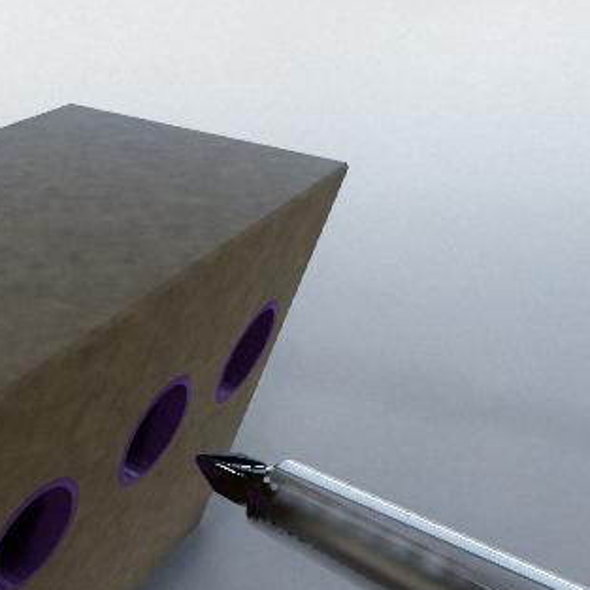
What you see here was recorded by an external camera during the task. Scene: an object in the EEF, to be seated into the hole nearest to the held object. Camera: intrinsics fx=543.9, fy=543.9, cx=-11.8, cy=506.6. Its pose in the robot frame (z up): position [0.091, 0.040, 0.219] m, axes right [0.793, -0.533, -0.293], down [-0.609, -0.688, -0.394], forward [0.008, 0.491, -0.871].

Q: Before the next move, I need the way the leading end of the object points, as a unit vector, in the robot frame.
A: [-0.13, 0.95, -0.28]
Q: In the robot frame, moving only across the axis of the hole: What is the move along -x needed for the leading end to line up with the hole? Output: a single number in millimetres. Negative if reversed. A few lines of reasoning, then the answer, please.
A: Move down in the image ≈ -0.3 mm, along [-0.88, -0.22, -0.42]
Move farther from the camera ≈ -0.9 mm, along [0.41, 0.10, -0.91]
x: -0.3 × -0.88 + -0.9 × 0.41 = -0.1 mm
So: 0.1
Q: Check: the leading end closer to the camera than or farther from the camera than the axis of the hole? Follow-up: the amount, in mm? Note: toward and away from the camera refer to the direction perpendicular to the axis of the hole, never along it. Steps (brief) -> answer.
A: Leading end at (197, 457), hole at (156, 432)
Gap along the axis ≈ 6.5 mm
Pushed straight in, it lands at (157, 435)
Its miss has a component of 1.9 px farther from the camera
Scale that way ≈ 2.21 px/mm
Offset = 1.9 / 2.21 = 0.9 mm
So: farther, 0.9 mm
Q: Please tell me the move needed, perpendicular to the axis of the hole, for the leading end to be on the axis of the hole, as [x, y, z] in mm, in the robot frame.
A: [-0.1, 0.0, 0.9]
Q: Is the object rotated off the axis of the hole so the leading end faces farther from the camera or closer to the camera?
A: farther
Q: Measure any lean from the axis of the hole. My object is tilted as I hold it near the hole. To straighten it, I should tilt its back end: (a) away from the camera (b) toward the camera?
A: a
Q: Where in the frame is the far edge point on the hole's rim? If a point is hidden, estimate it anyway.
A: (169, 440)
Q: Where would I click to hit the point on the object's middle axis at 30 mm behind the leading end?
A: (442, 578)
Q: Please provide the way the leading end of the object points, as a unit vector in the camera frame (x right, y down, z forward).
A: [-0.53, -0.46, 0.71]
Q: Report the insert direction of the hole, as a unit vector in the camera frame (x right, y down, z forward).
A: [-0.71, -0.52, 0.47]
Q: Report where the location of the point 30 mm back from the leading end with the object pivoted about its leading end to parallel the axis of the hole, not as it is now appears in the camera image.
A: (437, 585)
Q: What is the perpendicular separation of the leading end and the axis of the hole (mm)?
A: 0.9 mm
